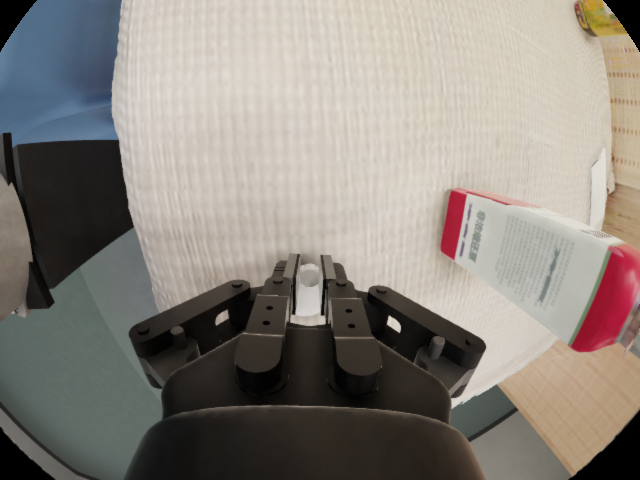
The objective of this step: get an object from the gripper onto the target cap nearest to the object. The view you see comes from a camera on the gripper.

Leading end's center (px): (309, 273)
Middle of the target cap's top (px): (307, 296)
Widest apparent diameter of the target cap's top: 52 px
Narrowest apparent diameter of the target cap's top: 43 px
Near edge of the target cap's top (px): (300, 274)
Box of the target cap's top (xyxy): [281, 273, 332, 317]
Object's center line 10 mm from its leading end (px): (309, 278)
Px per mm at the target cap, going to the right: 1.4
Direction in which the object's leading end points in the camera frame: [-0.02, -0.17, 0.99]
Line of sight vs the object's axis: 17.4 degrees
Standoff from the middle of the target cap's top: 5 mm
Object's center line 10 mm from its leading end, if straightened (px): (312, 281)
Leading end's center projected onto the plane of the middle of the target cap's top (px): (308, 270)
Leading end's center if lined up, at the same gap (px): (308, 299)
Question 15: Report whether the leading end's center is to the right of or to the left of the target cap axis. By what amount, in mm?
Right, 6 mm
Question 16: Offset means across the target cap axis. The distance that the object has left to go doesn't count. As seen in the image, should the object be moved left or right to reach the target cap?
Left
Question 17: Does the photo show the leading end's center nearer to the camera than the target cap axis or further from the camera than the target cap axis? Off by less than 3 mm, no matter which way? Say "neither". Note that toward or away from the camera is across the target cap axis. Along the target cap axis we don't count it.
Nearer
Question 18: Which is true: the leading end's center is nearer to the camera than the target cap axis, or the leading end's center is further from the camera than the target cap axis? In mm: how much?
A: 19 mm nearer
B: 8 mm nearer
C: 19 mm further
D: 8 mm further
A
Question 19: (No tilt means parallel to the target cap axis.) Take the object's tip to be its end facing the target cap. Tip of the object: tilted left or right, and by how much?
Right by 7.1°
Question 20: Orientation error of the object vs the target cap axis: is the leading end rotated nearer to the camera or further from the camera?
Further
